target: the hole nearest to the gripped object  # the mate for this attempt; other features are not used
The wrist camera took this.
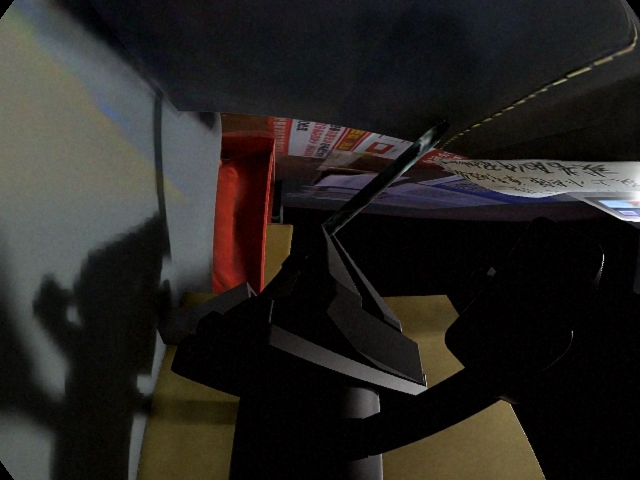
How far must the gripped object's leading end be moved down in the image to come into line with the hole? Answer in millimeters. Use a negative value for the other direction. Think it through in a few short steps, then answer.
Leading end at [283, 268], hole at [254, 298]
Gap along the axis ≈ 25.5 mm
Pushed straight in, it lands at [250, 285]
Its miss has a component of 13.3 px up in the image
Scale that way ≈ 1.49 px/mm
Offset = 13.3 / 1.49 = 8.9 mm
Answer: +8.9

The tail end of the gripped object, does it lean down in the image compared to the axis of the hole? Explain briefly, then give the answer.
Leading end at [283, 268]
50 mm back along its center line: [337, 220]
If it were straight, that would be at [348, 235]
The difference has a component of 16.4 px up in the image
At about 1.54 px/mm, that's 16.4 / 1.54 = 10.6 mm
Its tail end leans asin(10.6 / 50) = 12° that way, so its leading end points down in the image
Answer: No

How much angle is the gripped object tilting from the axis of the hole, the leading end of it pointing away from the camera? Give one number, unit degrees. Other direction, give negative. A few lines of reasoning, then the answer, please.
If it were straight, the gripped object would be seen about 84° from end-on
It's seen about 61° from end-on
Its tail end leans 84 - 61 = 23° towards the camera, so its leading end points away from the camera
Answer: +23
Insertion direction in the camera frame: [-0.89, 0.45, -0.07]
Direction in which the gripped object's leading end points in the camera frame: [-0.71, 0.62, 0.32]
